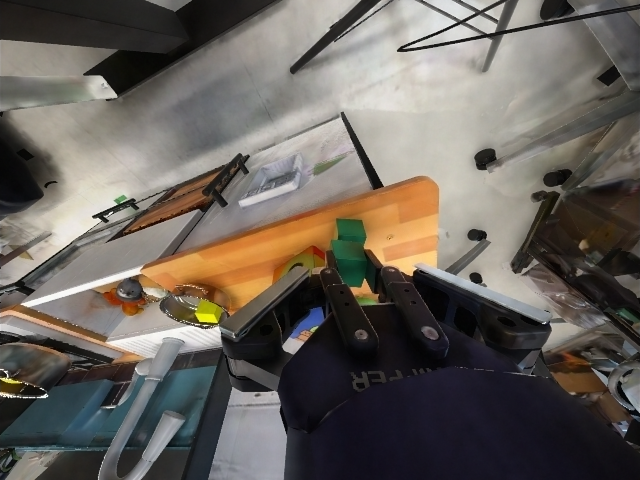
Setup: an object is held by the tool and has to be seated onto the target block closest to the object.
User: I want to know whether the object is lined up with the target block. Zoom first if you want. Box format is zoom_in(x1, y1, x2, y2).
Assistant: zoom_in(280, 210, 390, 320)
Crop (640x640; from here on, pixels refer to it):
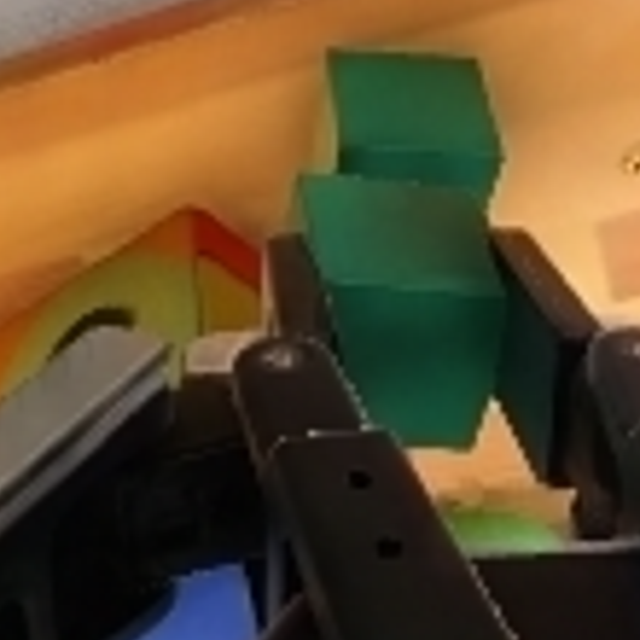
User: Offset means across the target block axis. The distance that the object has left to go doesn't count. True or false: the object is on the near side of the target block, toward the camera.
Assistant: True
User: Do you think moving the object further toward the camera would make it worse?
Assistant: Yes
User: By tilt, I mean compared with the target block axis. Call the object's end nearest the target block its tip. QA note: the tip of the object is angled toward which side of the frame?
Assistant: Left
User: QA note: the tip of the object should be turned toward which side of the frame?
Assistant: Right
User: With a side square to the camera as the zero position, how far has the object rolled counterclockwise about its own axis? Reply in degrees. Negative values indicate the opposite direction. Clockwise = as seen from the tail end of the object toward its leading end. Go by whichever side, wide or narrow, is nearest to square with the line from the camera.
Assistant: -27.0
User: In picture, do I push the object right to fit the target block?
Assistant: Yes
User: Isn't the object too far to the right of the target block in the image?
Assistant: No
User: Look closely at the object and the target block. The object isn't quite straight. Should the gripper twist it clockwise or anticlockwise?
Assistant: anticlockwise
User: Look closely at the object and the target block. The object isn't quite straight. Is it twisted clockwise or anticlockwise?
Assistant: clockwise
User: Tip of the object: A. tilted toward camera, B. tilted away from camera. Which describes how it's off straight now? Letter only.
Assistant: B
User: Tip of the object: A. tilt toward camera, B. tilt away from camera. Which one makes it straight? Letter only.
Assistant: A
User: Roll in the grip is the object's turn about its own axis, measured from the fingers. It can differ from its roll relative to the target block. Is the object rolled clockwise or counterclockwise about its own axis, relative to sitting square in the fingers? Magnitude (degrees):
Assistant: 10.0° clockwise
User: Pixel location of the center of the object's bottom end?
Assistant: (365, 254)
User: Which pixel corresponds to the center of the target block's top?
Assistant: (407, 212)
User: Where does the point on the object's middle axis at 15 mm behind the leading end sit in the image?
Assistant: (383, 311)
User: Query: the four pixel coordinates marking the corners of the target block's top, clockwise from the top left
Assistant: (338, 146), (507, 155), (470, 271), (317, 264)
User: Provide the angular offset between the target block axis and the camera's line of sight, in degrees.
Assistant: 44.7
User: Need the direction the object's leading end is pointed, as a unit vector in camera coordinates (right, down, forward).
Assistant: [-0.08, -0.52, 0.85]
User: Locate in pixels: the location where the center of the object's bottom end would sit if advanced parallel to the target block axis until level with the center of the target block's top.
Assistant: (355, 177)
